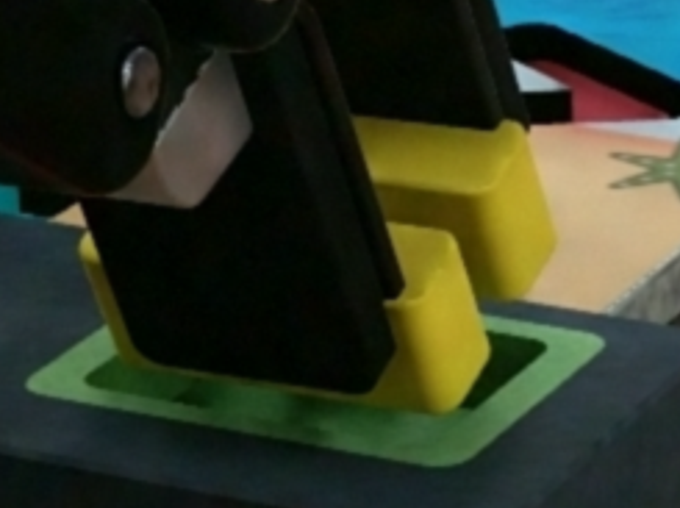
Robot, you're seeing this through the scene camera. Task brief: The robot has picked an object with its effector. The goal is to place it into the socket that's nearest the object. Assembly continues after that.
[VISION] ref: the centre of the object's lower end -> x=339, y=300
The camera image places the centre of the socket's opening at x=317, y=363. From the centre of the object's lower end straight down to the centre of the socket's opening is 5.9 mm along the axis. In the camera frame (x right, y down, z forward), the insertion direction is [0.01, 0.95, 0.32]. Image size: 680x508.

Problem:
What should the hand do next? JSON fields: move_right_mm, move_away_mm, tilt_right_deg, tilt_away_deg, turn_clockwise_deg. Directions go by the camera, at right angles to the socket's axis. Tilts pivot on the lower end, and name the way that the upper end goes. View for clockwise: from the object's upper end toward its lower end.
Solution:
{"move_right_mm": -2.0, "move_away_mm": 0.9, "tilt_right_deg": 12, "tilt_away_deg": 19, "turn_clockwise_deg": -1}
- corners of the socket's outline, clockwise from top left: x=73, y=383, x=216, y=284, x=557, y=342, x=427, y=448
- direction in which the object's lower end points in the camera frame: [0.19, 0.77, 0.61]
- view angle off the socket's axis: 67°
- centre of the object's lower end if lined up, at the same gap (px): x=314, y=297
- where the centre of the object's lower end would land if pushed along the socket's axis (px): x=342, y=365
